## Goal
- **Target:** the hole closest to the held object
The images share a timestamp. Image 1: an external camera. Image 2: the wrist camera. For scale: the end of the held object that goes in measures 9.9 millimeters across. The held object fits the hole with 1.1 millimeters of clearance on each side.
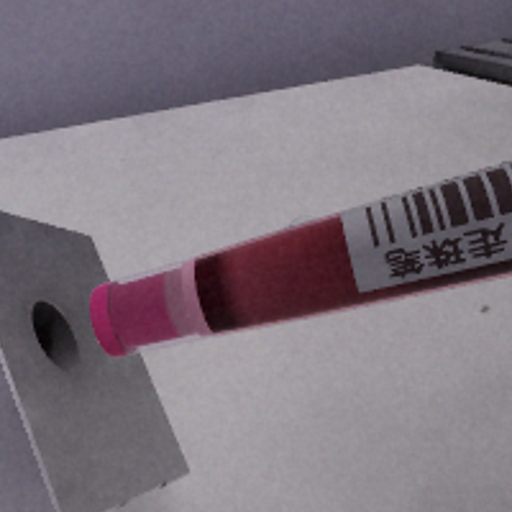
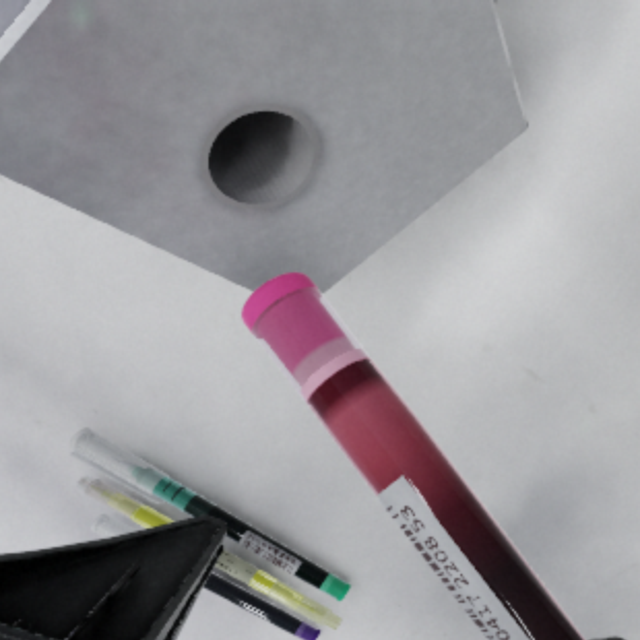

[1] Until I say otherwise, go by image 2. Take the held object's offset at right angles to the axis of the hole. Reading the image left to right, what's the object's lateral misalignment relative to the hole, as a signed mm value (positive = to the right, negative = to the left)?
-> -7 mm

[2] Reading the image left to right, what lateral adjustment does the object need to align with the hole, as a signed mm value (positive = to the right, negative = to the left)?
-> +7 mm

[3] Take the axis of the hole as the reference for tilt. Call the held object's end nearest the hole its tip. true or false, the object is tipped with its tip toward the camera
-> true

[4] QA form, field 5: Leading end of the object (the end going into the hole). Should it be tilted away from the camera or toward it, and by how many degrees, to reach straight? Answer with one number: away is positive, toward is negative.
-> 9°

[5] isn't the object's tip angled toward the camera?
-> yes

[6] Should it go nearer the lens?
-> Yes

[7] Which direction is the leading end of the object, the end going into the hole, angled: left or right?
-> left

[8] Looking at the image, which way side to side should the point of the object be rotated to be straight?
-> Right

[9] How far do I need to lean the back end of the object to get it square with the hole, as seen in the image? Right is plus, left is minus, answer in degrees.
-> -7°
